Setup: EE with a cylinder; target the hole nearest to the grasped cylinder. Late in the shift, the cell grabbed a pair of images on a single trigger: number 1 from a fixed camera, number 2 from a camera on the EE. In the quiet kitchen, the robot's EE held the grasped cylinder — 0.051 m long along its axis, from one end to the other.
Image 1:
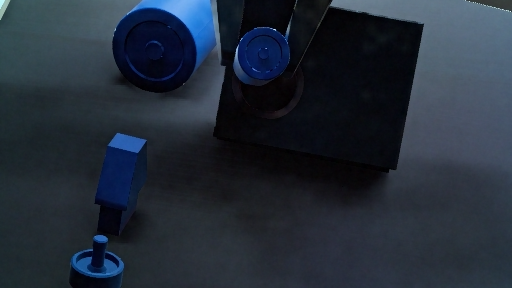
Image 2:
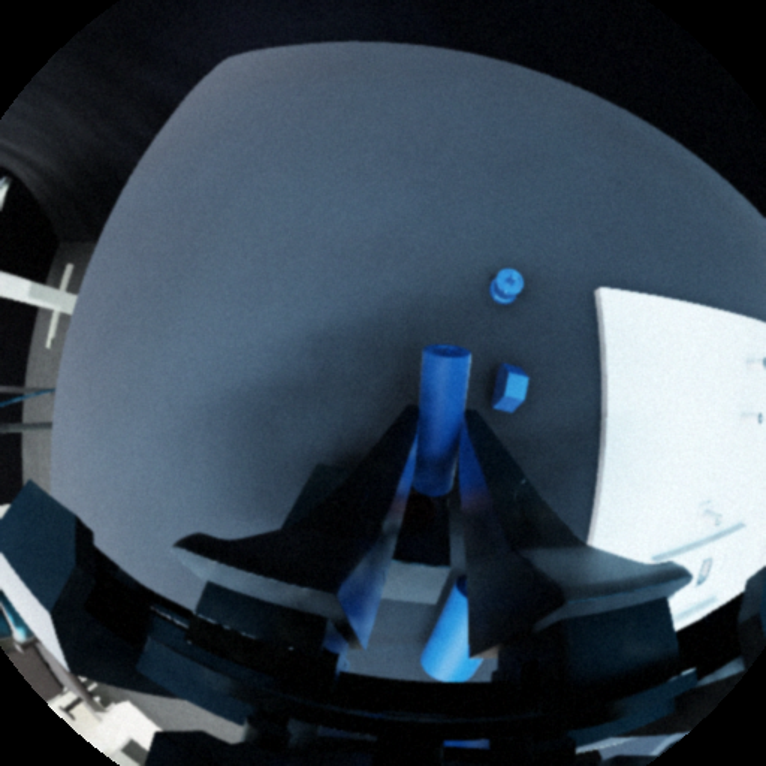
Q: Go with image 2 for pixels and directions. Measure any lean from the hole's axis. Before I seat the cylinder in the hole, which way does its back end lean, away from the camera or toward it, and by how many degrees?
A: Toward the camera, by 2 degrees.
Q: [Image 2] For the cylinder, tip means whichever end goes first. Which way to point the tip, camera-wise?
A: Toward the camera.
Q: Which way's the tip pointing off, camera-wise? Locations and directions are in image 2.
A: Away from the camera.
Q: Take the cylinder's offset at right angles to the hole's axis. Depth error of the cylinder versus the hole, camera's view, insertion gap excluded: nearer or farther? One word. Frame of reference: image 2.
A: nearer
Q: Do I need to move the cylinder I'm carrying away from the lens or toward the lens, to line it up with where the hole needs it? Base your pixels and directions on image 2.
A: I need to move it away from the lens.
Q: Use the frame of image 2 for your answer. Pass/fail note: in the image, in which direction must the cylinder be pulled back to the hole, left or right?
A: Left
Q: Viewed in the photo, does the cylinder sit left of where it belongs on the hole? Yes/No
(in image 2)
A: No
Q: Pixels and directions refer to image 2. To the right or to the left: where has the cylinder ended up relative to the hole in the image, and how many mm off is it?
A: To the right, 5.0 mm
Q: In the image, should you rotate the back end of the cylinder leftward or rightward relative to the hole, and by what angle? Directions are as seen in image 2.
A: Rightward, 4°
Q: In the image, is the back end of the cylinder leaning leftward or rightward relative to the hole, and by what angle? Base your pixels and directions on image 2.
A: Leftward, 4°
